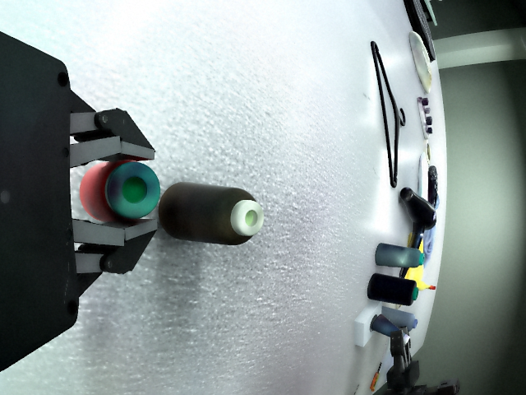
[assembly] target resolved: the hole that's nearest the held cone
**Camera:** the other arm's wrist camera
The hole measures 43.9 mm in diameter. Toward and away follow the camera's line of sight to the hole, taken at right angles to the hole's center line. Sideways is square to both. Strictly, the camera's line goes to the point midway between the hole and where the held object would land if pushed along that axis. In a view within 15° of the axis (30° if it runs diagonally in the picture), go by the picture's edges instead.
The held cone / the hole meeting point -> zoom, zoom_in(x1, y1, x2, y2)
zoom_in(340, 280, 440, 380)
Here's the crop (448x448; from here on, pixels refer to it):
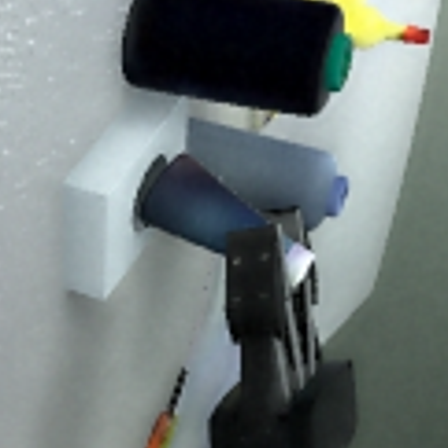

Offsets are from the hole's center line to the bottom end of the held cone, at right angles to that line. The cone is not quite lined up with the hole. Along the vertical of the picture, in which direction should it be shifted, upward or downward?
Downward

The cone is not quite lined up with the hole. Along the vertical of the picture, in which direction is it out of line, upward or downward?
Upward

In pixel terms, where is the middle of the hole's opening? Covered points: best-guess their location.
(150, 194)

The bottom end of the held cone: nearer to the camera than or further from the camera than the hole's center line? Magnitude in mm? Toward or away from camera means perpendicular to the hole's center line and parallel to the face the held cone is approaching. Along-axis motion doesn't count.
Can't tell exactly from this view: probably between 28.0 mm nearer and 2.0 mm nearer. I'd look again from closer, or from another side.

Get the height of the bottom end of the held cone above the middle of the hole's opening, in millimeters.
7.1 mm

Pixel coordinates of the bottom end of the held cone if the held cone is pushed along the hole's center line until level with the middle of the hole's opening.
(149, 182)

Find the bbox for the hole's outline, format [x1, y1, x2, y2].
[131, 154, 168, 233]

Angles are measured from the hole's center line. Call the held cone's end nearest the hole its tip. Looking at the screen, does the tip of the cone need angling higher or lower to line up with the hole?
Lower

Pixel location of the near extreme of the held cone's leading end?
(151, 183)

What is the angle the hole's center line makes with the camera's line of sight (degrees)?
72°

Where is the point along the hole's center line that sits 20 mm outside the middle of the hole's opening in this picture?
(184, 202)

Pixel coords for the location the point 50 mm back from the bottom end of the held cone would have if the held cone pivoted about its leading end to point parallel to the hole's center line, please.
(250, 207)
